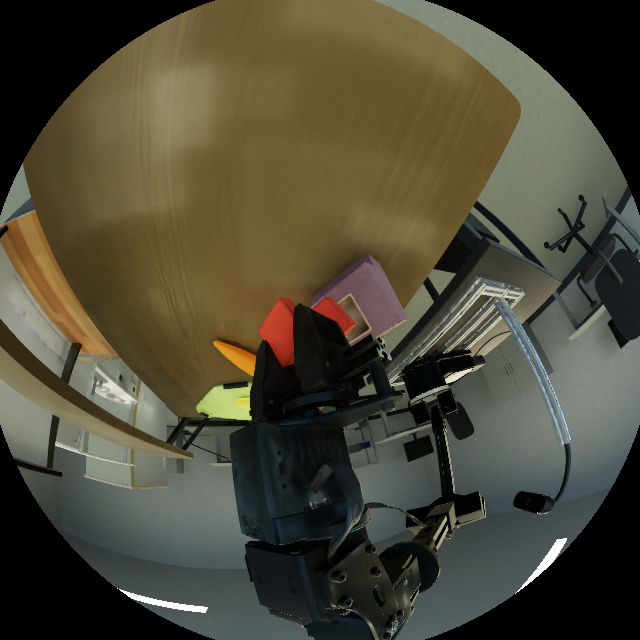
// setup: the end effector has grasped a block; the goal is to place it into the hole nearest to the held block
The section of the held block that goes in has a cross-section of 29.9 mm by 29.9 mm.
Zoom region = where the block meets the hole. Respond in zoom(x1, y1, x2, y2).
zoom(270, 260, 440, 430)
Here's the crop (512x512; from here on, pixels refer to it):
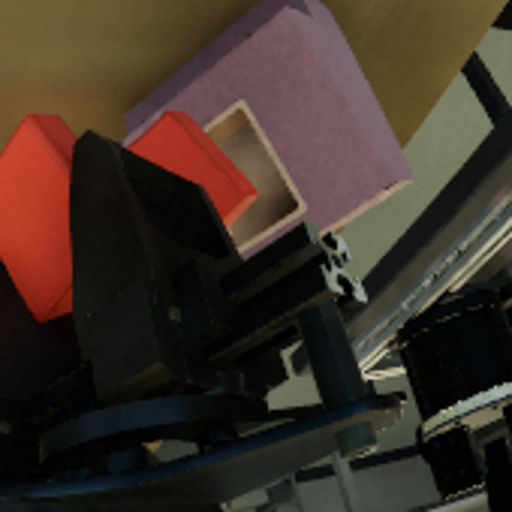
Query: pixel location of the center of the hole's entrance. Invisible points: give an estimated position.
(226, 187)
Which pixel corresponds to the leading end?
(188, 189)
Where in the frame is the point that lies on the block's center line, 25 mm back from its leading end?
(131, 201)
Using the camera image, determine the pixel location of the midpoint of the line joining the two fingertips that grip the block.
(66, 206)
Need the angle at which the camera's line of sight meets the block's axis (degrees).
33
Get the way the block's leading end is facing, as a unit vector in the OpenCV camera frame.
[0.57, -0.10, 0.81]
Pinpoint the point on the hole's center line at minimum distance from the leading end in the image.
(176, 192)
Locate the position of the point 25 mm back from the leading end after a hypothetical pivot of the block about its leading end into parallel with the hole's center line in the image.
(131, 195)
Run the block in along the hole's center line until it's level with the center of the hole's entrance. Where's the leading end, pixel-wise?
(237, 184)
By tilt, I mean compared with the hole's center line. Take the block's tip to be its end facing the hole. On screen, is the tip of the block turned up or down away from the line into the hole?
up
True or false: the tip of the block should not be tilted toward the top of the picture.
True
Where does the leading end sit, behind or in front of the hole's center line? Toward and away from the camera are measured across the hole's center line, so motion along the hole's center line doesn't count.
in front
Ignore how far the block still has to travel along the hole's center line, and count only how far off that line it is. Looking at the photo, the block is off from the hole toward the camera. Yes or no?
Yes
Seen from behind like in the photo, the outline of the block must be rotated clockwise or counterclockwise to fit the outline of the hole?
clockwise
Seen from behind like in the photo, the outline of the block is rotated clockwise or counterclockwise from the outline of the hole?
counterclockwise
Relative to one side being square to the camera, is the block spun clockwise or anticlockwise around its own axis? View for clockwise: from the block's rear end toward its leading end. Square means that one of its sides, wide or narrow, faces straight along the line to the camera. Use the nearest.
anticlockwise
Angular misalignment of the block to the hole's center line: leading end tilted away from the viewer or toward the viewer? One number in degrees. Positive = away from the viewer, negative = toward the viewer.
0
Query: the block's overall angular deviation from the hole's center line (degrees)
3
